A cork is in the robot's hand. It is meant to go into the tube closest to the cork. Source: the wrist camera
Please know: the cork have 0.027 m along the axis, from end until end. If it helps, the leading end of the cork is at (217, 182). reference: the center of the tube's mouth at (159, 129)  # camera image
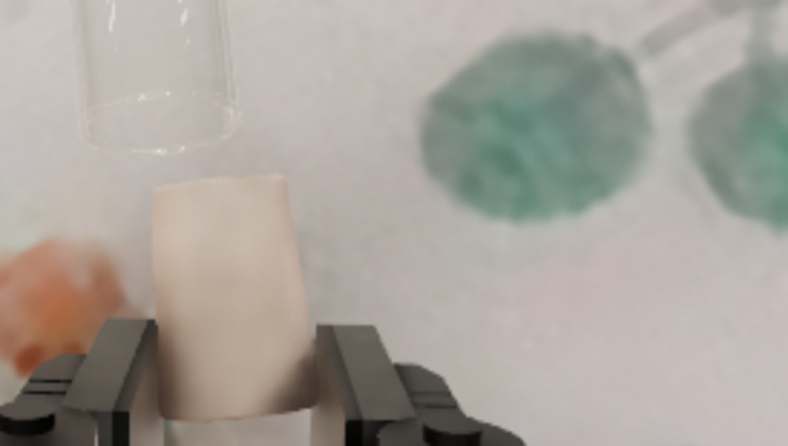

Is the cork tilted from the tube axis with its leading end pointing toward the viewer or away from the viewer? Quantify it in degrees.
toward, 13°

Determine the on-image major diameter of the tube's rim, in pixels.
143 px

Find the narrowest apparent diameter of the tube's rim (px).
52 px

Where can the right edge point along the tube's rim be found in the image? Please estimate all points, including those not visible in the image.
(232, 121)

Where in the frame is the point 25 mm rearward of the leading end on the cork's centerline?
(238, 393)

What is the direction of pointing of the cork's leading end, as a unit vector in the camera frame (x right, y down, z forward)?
[-0.10, -1.00, -0.01]

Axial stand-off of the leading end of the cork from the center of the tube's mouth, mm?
7.3 mm

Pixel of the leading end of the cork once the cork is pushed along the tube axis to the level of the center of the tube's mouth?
(211, 124)

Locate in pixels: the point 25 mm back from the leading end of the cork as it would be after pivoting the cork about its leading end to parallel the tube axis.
(240, 392)
